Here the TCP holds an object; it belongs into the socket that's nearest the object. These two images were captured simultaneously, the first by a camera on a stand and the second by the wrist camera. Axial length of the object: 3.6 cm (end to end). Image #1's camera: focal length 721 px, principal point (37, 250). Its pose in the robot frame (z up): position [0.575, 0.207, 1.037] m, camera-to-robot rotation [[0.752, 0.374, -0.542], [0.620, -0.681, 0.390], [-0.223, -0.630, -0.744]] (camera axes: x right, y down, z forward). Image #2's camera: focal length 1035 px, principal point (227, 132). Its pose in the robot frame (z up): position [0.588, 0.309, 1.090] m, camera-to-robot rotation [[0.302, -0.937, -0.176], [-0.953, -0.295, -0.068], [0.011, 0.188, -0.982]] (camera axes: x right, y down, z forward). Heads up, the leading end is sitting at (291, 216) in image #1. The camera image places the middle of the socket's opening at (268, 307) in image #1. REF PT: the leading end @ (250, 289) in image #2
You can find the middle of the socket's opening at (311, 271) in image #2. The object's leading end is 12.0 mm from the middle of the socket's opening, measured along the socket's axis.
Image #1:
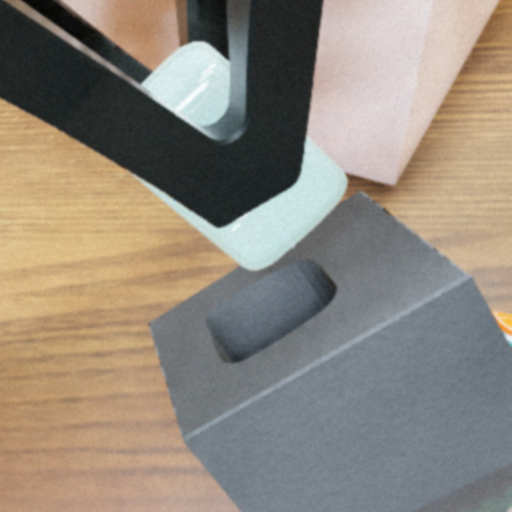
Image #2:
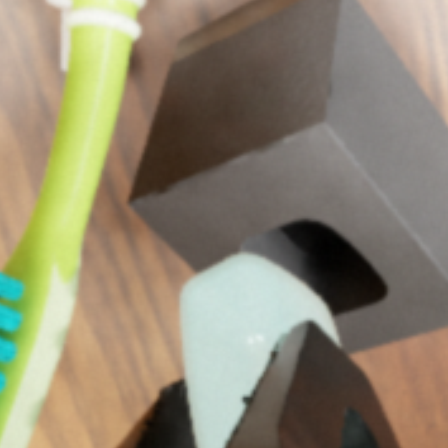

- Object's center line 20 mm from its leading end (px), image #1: (219, 151)
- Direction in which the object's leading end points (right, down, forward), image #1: [0.74, 0.51, 0.44]
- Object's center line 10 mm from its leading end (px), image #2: (259, 344)
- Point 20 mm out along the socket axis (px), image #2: (298, 372)
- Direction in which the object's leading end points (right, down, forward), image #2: [-0.12, -0.71, 0.69]
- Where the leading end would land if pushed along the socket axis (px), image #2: (260, 231)
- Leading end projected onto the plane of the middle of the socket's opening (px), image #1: (323, 266)
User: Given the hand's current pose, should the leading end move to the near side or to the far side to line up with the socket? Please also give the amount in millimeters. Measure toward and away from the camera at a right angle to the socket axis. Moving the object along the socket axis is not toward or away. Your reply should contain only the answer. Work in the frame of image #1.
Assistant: Near side, 2 mm
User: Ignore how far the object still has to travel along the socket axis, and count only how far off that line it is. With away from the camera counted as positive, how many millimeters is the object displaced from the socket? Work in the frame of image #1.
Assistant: 2 mm
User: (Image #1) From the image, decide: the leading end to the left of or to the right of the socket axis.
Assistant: Right
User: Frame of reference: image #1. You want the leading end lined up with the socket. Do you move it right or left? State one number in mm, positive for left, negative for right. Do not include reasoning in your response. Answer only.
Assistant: 12
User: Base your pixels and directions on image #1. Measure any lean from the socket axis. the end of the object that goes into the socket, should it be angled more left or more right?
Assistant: left
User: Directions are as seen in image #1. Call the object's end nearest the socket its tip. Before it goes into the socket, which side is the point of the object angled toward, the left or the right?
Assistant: It's angled toward the right.
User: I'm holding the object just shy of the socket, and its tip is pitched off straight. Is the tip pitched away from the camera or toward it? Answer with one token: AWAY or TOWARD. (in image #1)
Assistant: AWAY
